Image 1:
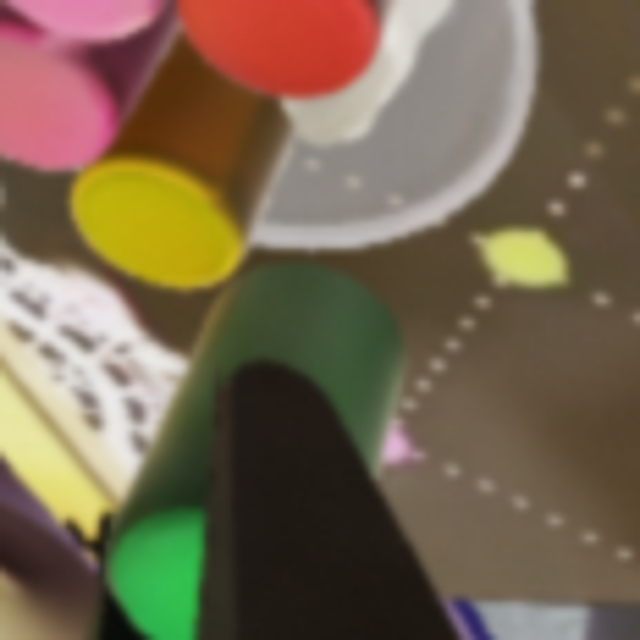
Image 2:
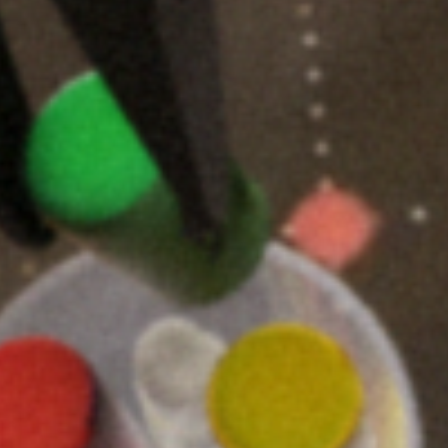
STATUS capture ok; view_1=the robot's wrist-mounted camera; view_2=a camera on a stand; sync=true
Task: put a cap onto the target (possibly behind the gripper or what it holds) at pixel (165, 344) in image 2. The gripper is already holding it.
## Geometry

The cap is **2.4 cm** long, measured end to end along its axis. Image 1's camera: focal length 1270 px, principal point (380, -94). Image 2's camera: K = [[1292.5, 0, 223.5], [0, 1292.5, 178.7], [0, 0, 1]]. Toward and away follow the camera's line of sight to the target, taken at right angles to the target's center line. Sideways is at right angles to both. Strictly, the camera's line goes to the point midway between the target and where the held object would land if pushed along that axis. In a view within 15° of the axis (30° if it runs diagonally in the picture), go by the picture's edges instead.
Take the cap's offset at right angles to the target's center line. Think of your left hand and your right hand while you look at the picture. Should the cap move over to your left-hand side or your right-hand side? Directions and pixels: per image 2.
It should move over to the left-hand side.
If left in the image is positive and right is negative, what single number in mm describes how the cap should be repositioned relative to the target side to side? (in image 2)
+8.7 mm
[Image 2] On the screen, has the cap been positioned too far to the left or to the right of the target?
It has been positioned too far to the right.
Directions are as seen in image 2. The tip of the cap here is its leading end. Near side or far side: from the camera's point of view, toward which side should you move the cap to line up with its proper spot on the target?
Near side
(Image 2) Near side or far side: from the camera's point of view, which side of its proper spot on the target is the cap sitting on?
Far side
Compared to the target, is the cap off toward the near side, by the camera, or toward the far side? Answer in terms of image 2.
Toward the far side, 3.1 mm.
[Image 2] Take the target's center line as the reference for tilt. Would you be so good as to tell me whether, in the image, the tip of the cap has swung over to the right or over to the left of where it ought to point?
It has swung 12° over to the right.
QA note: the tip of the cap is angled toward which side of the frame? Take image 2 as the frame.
Right
